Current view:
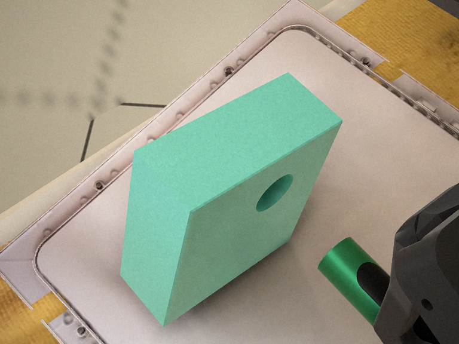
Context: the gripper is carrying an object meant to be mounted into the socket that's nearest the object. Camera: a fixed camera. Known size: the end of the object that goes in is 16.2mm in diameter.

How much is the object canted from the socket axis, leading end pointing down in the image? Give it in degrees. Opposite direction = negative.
-0.8
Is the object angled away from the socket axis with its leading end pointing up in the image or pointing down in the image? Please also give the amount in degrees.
Up, 0.8 degrees
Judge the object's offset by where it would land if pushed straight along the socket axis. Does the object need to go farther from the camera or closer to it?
Farther from the camera, by 13 mm.
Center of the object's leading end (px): [333, 252]
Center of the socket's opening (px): [274, 193]
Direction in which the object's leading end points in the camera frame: [-0.63, -0.66, 0.40]
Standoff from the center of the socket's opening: 34 mm
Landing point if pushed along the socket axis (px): [266, 185]
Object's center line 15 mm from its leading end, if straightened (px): [364, 283]
